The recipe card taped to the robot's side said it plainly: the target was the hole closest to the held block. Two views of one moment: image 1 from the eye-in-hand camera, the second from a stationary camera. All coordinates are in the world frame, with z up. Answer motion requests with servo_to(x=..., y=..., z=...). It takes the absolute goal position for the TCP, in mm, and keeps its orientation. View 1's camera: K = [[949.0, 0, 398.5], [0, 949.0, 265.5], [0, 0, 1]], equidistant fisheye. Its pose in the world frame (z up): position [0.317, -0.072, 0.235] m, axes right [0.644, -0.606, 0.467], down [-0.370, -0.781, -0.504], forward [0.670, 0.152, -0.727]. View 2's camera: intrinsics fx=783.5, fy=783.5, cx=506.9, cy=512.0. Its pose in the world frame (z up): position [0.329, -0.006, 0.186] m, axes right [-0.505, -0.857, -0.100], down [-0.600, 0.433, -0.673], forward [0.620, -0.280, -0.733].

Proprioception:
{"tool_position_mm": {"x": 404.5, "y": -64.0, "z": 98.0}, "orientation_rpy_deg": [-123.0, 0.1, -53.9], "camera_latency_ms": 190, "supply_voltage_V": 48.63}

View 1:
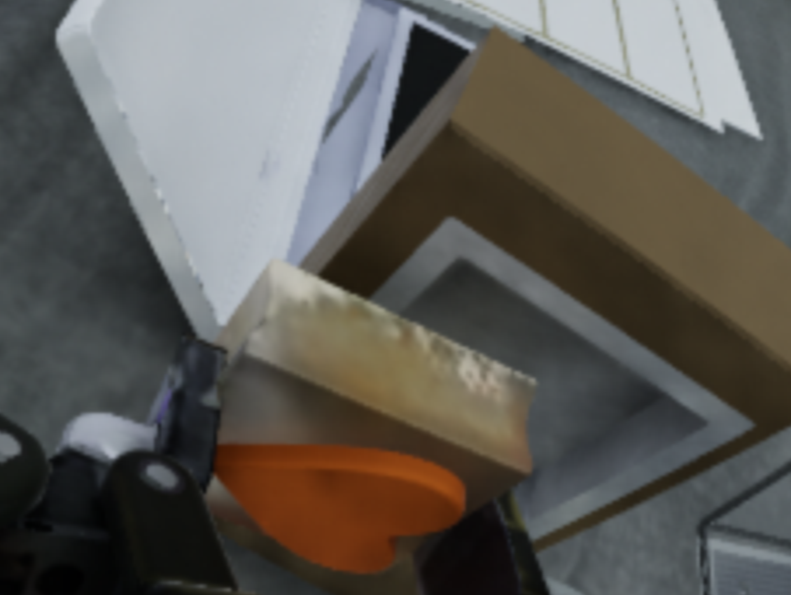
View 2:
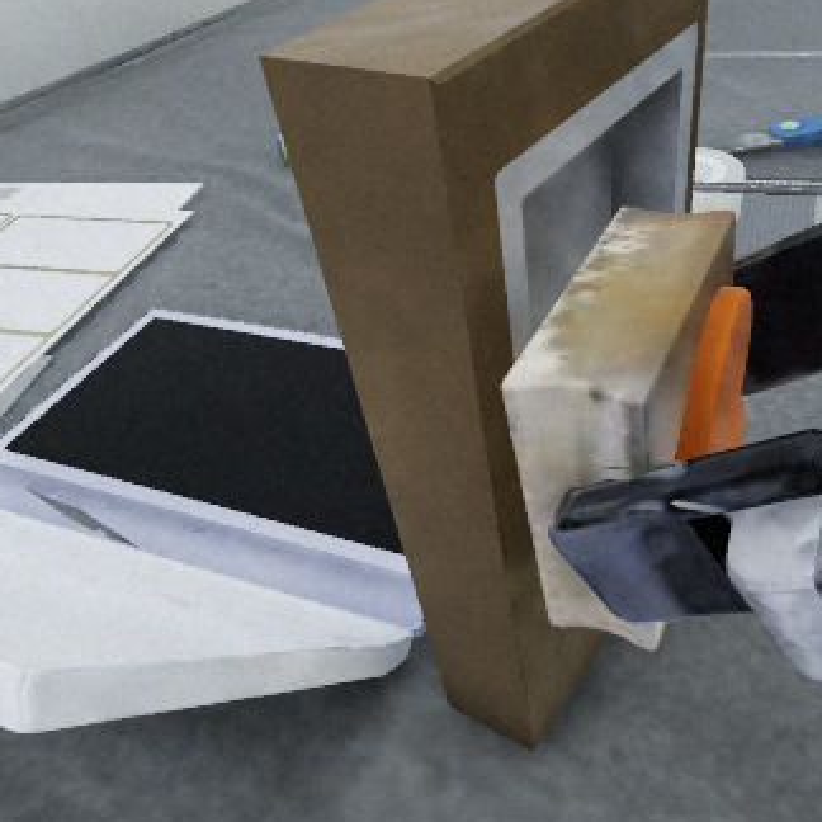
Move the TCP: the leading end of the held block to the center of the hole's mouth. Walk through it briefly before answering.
Now at {"x": 404.5, "y": -64.0, "z": 98.0}
Move by {"x": 19.1, "y": -19.2, "z": 8.5}
x: 404.5 + 19.1 = 423.6
y: -64.0 - 19.2 = -83.2
z: 98.0 + 8.5 = 106.5
Answer: servo_to(x=423.6, y=-83.2, z=106.5)
